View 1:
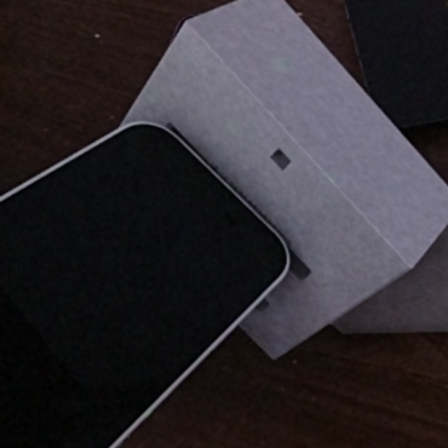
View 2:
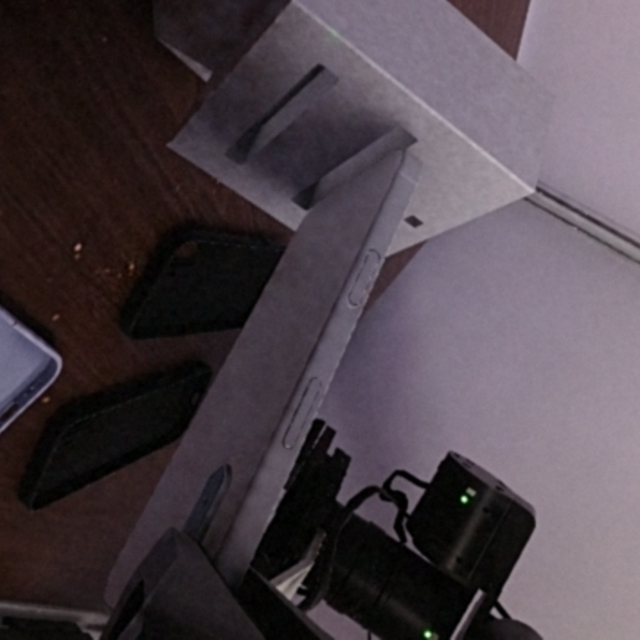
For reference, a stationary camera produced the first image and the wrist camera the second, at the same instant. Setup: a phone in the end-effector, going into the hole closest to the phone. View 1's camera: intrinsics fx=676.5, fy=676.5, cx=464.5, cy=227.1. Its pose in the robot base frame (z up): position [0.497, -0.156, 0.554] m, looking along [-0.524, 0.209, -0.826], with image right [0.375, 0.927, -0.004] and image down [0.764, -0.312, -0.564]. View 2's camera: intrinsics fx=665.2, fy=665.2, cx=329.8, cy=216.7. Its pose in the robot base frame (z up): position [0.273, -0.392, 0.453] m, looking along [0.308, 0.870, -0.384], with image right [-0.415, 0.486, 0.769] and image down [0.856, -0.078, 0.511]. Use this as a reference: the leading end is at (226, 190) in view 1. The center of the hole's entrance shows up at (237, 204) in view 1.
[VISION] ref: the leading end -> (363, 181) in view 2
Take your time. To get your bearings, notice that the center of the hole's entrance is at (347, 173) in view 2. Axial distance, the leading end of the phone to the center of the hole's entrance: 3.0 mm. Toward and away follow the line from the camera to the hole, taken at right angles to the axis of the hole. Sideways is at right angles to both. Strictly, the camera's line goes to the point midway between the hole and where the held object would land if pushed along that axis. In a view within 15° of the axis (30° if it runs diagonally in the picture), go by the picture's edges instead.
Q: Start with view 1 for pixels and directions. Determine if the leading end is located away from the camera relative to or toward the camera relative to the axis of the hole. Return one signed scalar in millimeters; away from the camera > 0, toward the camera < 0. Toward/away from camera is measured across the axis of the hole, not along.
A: -4.0
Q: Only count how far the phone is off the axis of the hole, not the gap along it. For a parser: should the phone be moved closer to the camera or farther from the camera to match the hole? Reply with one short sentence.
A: It should be moved farther from the camera.
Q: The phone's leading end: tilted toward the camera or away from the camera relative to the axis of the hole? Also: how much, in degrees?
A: Toward, 3°
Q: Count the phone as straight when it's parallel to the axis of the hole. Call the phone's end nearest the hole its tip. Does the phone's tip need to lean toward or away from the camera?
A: It needs to lean away from the camera.
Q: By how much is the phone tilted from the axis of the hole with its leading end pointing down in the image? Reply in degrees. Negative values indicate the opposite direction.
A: -2
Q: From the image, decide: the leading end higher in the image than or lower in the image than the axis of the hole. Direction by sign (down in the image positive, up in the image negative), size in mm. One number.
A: -6.3
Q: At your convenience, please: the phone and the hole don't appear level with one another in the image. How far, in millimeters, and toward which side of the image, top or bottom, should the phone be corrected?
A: Toward the bottom, 6.3 mm
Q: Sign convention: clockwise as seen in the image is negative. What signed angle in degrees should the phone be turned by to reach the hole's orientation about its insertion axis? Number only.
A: -2
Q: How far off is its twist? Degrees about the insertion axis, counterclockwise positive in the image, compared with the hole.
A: +2
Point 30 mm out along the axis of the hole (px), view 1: (178, 248)
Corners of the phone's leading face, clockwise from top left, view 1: (167, 123), (290, 243), (281, 252), (160, 135)
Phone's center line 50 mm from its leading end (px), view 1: (114, 276)
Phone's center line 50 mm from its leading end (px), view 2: (305, 297)
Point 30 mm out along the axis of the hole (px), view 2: (318, 240)
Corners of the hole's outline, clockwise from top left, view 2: (289, 199), (399, 124), (419, 140), (306, 211)
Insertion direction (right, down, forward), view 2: [0.33, -0.78, 0.52]
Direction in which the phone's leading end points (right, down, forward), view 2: [0.39, -0.76, 0.52]
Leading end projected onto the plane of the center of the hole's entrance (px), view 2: (366, 175)
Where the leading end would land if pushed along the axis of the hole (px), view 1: (231, 186)
